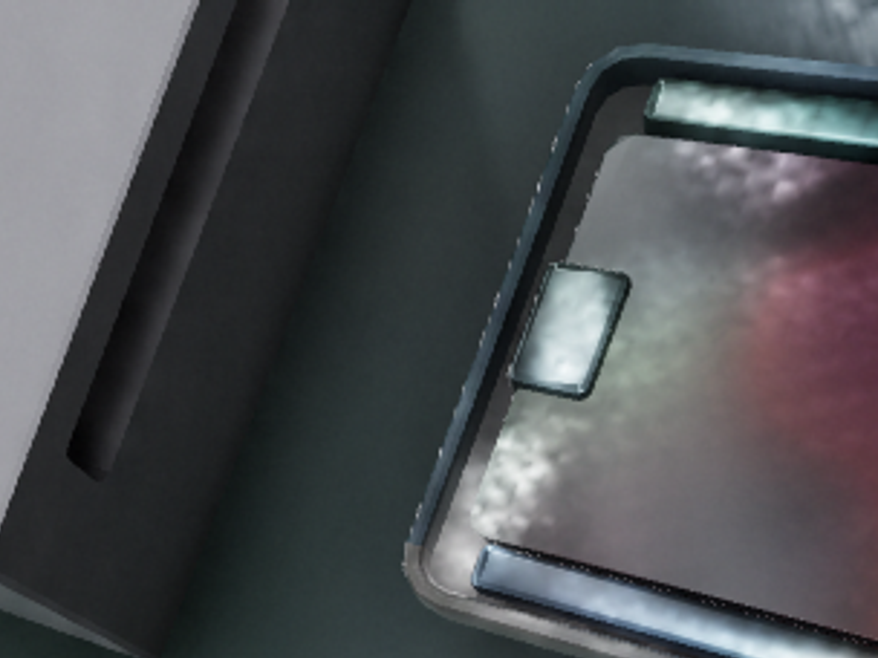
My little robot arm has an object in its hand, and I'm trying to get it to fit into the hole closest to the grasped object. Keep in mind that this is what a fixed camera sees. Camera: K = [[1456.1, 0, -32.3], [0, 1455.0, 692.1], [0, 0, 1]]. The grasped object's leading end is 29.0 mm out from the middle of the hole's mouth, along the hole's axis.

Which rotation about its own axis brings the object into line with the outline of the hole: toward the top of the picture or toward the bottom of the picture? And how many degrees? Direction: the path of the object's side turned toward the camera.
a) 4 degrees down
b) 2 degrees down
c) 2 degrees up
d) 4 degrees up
c
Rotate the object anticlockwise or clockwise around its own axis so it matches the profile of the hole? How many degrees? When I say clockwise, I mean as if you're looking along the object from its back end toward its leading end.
clockwise, 2 degrees
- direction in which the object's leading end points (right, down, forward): [-0.83, -0.32, 0.46]
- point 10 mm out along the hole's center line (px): (287, 224)
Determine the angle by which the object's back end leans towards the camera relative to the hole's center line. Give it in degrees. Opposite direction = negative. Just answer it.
1
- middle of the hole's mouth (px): (186, 204)
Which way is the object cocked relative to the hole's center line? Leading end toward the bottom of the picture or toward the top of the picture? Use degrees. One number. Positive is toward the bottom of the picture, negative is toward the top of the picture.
1
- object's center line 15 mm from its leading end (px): (672, 368)
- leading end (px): (493, 331)
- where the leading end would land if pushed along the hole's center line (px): (196, 266)
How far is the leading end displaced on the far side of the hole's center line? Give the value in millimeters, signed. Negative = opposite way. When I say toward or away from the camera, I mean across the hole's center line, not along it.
5.9
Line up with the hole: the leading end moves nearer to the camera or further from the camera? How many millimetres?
nearer, 5.9 mm
